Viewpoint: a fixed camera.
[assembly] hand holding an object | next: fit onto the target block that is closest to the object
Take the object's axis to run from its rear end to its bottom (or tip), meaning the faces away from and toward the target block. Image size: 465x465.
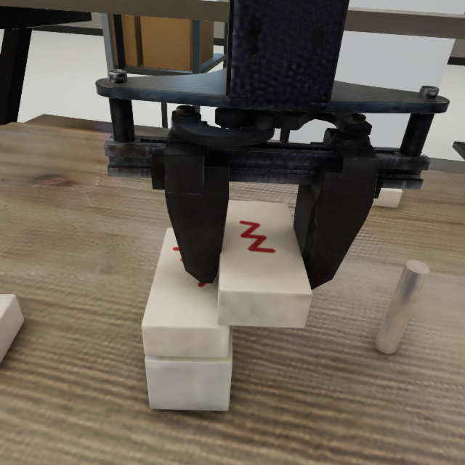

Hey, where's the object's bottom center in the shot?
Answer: x=255, y=270
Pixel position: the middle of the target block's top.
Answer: x=193, y=268
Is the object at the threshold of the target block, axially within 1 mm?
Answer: Yes
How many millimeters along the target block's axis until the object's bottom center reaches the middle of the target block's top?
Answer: 1 mm
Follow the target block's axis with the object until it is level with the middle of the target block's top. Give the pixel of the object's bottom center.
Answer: x=255, y=271
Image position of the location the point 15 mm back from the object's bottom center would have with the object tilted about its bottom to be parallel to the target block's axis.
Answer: x=259, y=238
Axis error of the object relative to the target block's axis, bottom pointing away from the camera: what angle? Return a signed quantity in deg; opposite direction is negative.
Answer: -1
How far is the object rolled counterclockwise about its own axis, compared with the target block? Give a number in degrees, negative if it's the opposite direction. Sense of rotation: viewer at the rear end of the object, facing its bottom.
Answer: 0
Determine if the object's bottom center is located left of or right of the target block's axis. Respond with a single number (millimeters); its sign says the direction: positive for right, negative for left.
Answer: +24
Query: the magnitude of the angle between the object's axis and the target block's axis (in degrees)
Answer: 1 degree
